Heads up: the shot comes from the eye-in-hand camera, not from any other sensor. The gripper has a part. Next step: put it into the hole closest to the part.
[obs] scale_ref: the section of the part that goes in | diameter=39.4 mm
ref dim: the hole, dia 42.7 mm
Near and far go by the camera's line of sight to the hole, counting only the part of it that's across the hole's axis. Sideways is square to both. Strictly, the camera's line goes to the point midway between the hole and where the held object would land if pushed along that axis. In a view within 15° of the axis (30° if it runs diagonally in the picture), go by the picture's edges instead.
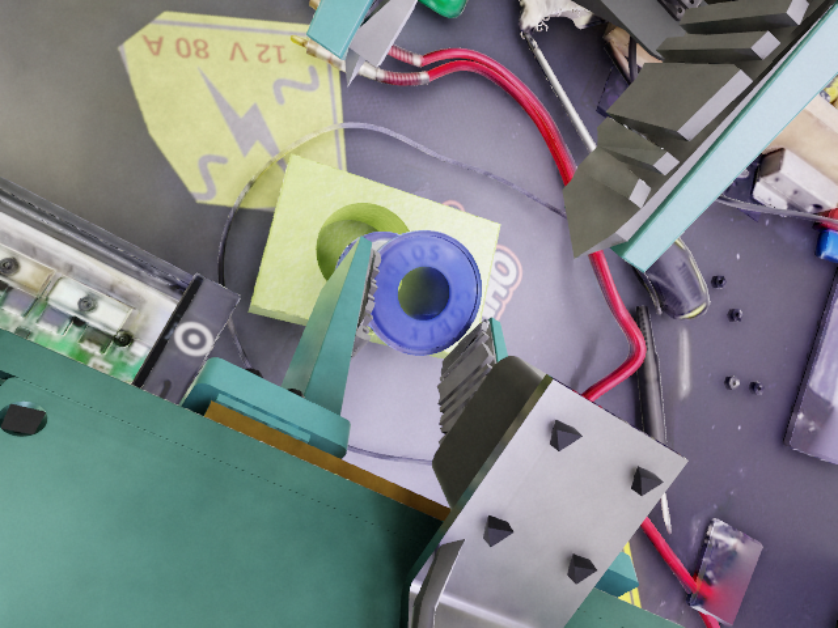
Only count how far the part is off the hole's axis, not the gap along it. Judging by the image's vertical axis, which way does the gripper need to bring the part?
Up

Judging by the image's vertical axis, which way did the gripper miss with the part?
Down

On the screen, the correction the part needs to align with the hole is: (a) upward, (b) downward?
(a) upward

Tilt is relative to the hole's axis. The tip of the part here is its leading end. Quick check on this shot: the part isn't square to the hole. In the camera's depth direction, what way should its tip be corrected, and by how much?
Toward the camera, 7°

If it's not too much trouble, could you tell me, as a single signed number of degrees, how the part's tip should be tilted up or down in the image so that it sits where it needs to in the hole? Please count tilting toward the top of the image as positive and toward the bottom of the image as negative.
-10°
